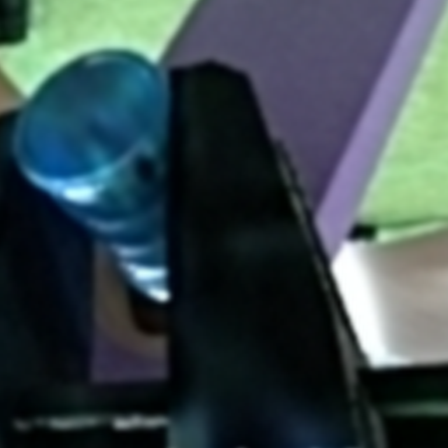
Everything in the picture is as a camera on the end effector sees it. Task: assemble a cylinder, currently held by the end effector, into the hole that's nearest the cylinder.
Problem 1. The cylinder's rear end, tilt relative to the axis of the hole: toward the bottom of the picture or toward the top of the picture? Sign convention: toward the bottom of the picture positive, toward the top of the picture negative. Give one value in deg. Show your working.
Leading end at (179, 232)
30 mm back along its center line: (101, 131)
If it were straight, that would be at (100, 144)
The difference has a component of 12.9 px toward the top of the picture
At about 6.17 px/mm, that's 12.9 / 6.17 = 2.1 mm
Its rear end leans asin(2.1 / 30) = 4° that way, so its leading end points toward the bottom of the picture
Answer: -4
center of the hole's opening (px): (166, 258)
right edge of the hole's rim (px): (237, 245)
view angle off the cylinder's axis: 34°
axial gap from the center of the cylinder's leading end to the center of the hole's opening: 10.4 mm
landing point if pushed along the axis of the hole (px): (199, 255)
